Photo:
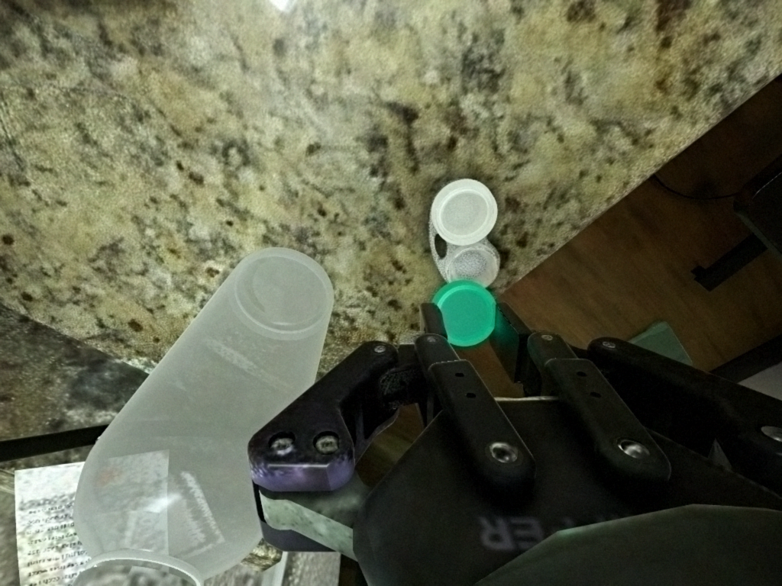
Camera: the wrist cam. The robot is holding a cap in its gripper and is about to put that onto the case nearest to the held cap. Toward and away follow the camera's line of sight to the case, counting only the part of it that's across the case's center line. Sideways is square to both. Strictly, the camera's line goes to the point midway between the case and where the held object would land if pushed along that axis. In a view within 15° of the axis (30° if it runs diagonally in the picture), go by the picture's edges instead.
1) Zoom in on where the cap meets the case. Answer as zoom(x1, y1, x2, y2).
zoom(380, 230, 520, 370)
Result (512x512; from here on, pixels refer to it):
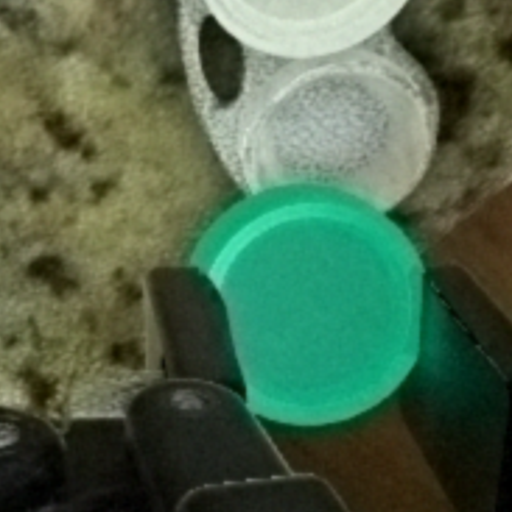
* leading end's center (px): (298, 299)
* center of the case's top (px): (339, 150)
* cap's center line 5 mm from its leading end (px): (306, 306)
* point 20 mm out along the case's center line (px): (372, 223)
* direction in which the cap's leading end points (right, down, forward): [-0.01, -0.14, 0.99]
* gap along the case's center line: 24 mm
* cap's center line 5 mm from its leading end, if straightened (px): (306, 321)
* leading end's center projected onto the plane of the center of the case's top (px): (267, 204)
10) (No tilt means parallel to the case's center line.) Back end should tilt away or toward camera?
away
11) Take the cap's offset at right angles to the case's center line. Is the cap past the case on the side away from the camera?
Yes
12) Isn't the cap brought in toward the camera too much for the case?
No
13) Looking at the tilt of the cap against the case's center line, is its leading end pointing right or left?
left
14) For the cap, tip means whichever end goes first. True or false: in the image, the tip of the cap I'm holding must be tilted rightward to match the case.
True
